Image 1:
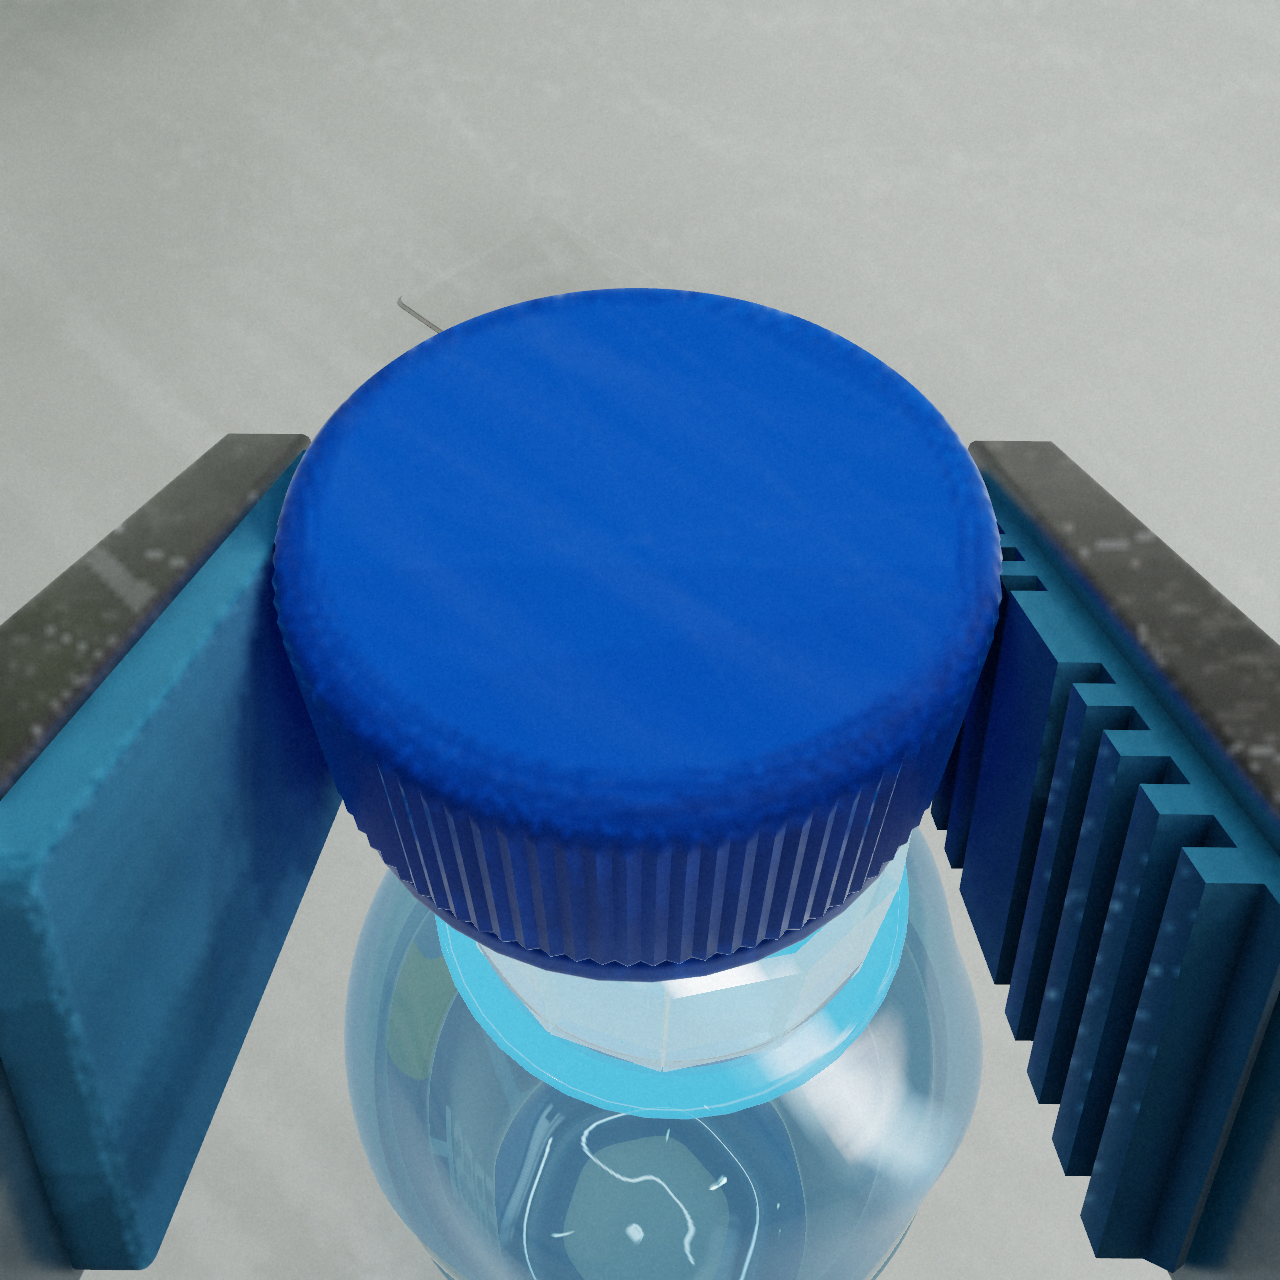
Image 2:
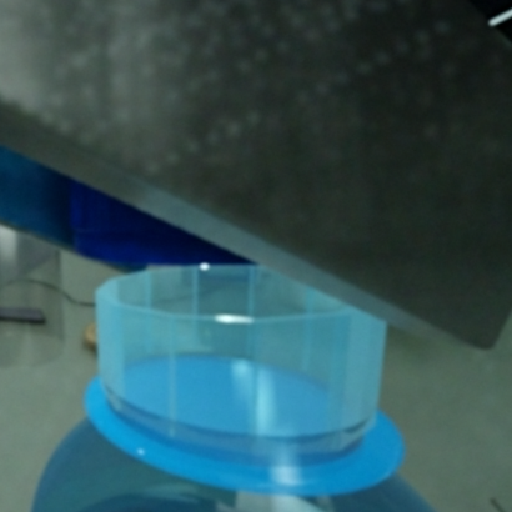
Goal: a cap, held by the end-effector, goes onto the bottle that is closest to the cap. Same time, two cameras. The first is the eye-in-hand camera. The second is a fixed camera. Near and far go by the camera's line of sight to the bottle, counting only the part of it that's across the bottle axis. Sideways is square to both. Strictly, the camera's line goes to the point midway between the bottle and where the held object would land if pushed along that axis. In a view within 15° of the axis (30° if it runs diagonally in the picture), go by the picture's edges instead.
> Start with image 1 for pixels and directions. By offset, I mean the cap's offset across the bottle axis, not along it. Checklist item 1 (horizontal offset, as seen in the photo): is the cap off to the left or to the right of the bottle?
Left

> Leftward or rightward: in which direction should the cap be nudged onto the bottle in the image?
Rightward

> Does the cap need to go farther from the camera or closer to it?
Closer to the camera, by 1 mm.
